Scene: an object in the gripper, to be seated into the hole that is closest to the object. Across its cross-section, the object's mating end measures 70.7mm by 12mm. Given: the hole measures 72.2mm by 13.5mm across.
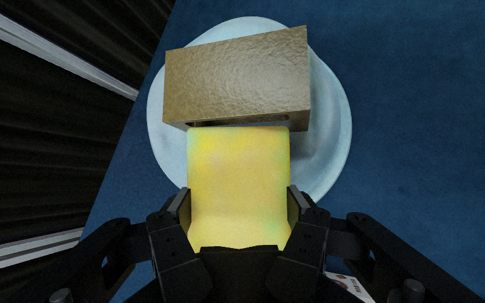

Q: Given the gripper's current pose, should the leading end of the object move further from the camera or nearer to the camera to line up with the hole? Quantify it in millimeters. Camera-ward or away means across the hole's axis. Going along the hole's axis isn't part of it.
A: Can't tell exactly from this view: probably between 6.0 mm nearer and 5.0 mm further. A closer look or another angle would help.

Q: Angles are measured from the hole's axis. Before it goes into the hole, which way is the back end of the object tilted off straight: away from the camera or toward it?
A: The back end is tilted 8° away from the camera.

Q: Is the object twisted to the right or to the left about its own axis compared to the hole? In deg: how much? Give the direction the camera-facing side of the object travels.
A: 16 deg right

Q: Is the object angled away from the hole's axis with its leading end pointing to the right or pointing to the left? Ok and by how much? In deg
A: 0 deg
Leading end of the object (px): (238, 127)
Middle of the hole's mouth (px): (235, 121)
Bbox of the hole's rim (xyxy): [182, 113, 289, 127]
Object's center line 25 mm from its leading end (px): (238, 162)
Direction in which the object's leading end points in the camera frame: [-0.01, -1.00, 0.01]
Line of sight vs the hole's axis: 74 deg
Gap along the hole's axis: 3.0 mm
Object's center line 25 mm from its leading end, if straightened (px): (238, 162)
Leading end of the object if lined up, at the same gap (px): (235, 125)
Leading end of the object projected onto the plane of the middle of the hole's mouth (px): (238, 122)
